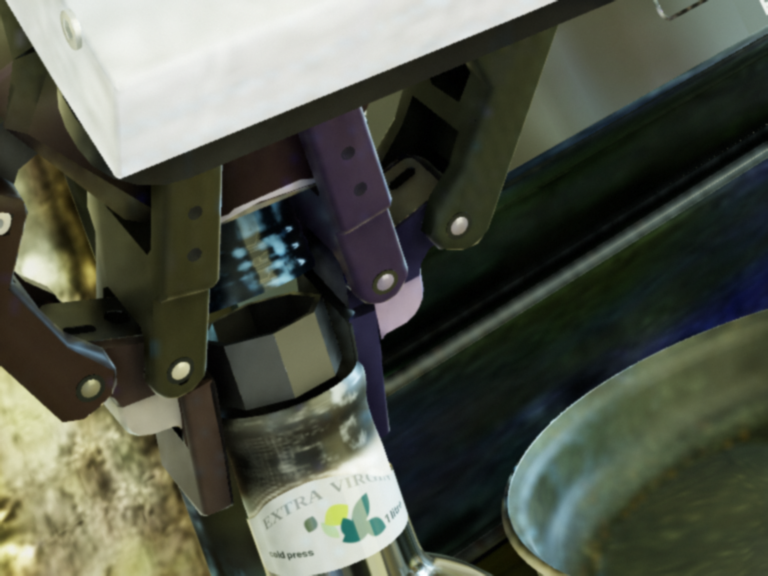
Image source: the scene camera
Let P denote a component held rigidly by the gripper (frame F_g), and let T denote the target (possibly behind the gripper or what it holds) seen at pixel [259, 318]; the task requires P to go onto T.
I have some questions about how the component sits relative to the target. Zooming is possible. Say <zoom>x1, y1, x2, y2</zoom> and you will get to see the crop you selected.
<zoom>100, 130, 400, 430</zoom>
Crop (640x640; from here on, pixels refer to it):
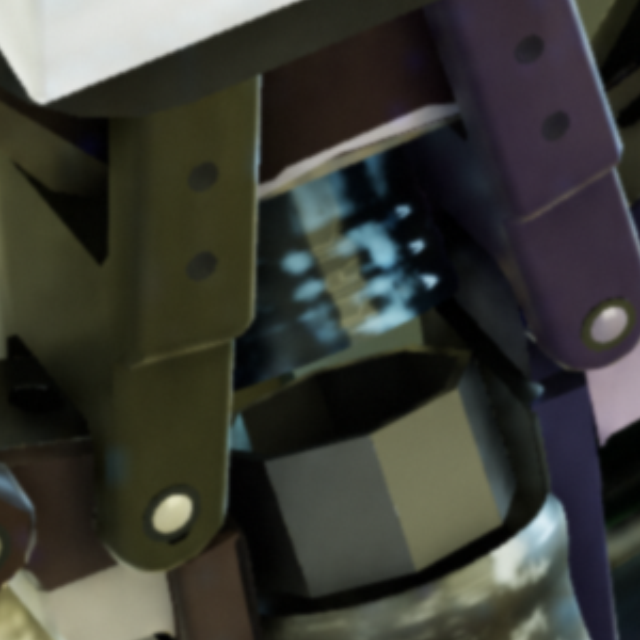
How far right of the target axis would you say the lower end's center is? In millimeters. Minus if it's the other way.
-1.7
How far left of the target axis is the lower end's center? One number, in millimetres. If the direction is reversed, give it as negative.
1.7
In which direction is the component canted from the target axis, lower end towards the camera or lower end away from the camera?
towards
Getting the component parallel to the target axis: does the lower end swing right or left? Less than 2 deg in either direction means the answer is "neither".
left
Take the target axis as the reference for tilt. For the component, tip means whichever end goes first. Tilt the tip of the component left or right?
Left
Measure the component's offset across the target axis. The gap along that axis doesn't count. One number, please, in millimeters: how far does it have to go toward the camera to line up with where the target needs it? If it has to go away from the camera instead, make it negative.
+2.9 mm
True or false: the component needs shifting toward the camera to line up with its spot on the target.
True
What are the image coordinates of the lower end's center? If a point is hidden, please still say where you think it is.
(302, 347)
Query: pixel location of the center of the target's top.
(339, 401)
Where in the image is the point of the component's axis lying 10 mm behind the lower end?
(263, 250)
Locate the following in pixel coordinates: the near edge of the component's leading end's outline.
(306, 365)
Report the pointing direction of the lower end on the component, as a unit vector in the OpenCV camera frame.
[0.36, 0.93, 0.12]
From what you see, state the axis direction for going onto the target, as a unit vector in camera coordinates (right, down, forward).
[0.30, 0.91, 0.29]
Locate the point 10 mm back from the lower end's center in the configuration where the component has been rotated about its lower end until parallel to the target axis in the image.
(268, 251)
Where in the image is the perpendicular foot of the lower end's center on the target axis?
(322, 349)
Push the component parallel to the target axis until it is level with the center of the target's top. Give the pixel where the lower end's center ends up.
(320, 399)
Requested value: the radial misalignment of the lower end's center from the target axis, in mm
3.4 mm
